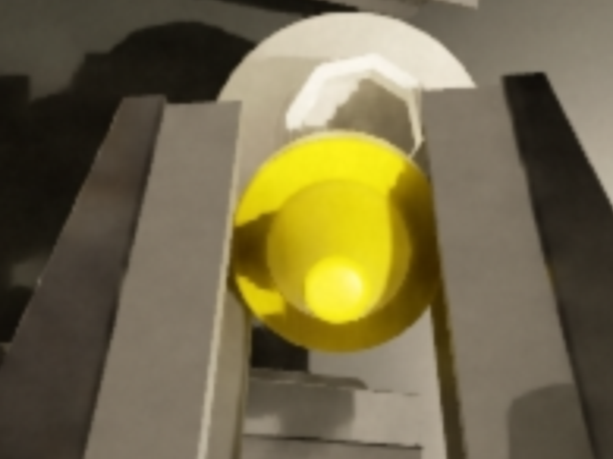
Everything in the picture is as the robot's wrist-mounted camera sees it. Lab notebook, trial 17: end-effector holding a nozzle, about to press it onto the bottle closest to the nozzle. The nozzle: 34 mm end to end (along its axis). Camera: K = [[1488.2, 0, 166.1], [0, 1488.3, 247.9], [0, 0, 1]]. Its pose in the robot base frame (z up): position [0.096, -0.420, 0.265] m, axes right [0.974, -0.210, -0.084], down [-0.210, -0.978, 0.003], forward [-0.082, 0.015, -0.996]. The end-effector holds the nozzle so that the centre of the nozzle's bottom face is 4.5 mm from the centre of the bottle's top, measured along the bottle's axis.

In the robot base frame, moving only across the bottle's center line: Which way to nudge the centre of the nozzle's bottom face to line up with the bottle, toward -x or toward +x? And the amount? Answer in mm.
5 mm +x
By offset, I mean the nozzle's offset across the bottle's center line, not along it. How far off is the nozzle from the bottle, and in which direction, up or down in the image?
10 mm down
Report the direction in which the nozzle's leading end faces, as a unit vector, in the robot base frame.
[0.06, 0.13, -0.99]
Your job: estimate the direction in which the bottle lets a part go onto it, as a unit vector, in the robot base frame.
[0.00, 0.00, -1.00]
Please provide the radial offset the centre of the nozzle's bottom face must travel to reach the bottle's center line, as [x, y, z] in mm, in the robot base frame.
[4.6, 9.7, 0.0]
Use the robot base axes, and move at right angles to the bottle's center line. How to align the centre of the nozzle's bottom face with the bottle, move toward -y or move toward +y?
+y
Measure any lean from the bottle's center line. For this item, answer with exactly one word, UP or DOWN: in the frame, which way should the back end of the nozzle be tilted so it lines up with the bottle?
UP
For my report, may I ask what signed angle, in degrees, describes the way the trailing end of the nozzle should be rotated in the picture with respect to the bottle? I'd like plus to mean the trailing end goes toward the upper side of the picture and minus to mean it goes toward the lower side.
+8°
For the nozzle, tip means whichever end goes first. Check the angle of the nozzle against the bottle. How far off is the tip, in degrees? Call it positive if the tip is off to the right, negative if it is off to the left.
+2°
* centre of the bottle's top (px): [361, 128]
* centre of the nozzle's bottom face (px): [338, 231]
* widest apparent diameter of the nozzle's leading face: 204 px
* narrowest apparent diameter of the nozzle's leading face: 199 px
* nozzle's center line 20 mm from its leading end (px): [337, 262]
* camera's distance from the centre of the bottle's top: 15.3 cm
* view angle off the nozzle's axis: 8 degrees
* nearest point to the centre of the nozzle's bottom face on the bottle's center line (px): [363, 124]
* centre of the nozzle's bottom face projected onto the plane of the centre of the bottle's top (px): [337, 231]
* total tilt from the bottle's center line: 8 degrees
